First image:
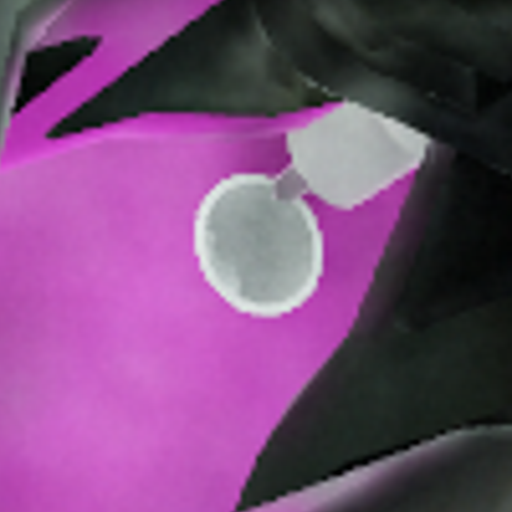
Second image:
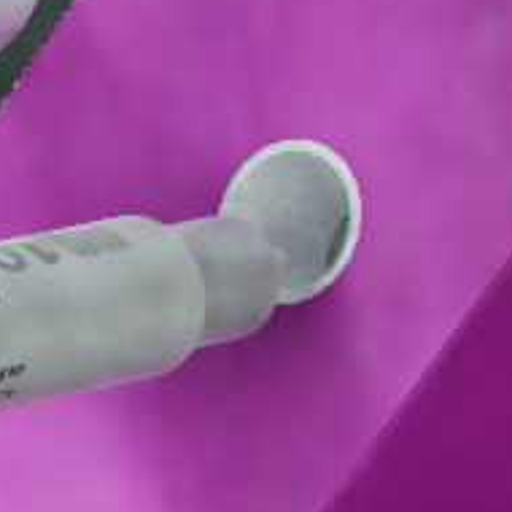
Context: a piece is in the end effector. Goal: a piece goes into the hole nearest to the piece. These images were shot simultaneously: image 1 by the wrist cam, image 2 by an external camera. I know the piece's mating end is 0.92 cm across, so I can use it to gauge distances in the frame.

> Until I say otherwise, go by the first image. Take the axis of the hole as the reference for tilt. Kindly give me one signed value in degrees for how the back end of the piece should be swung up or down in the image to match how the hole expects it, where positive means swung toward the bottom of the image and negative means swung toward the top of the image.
+6.0°
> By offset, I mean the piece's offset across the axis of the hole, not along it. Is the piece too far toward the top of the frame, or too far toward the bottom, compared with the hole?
Too far toward the top
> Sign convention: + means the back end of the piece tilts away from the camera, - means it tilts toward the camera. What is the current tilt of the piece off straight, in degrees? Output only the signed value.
+17.3
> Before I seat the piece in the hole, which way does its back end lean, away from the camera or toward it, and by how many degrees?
Away from the camera, by 17.3 degrees.
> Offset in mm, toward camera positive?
-2.5 mm
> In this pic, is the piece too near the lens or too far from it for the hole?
Too far
